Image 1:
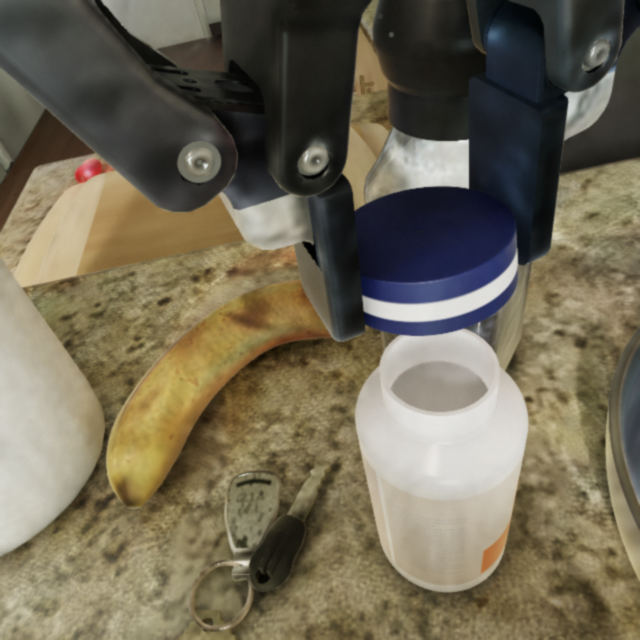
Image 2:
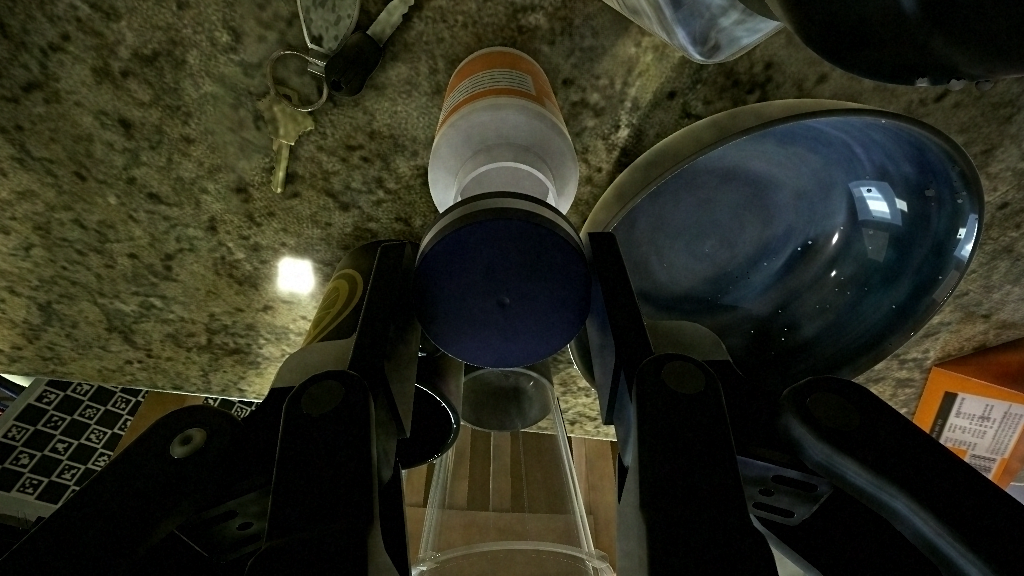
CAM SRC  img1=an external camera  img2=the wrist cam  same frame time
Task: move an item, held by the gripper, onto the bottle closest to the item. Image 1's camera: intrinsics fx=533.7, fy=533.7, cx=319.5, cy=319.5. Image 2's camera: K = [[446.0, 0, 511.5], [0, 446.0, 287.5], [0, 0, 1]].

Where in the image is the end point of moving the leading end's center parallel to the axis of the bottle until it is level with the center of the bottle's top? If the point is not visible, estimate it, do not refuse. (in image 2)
(499, 206)
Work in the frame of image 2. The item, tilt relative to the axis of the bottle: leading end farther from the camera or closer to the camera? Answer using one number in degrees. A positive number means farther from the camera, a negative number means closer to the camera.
6
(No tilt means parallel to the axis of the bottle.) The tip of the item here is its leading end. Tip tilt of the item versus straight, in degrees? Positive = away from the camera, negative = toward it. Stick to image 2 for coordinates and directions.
+6°
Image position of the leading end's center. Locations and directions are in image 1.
(425, 278)
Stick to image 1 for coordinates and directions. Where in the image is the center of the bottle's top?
(438, 366)
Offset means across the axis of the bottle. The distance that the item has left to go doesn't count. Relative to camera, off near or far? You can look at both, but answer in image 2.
Near
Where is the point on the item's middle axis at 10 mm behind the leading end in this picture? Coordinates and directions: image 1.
(421, 242)
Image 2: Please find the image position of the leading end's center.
(501, 270)
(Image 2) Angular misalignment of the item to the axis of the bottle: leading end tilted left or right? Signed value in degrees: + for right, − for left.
0
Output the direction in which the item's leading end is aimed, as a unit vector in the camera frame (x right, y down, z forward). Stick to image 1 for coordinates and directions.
[0.21, 0.76, 0.62]
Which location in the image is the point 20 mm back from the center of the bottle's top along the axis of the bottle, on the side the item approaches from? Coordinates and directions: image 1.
(437, 314)
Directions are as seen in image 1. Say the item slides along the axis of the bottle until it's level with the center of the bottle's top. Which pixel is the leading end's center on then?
(428, 364)
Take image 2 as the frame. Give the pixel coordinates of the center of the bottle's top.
(505, 212)
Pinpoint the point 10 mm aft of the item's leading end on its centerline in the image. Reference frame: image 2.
(502, 293)
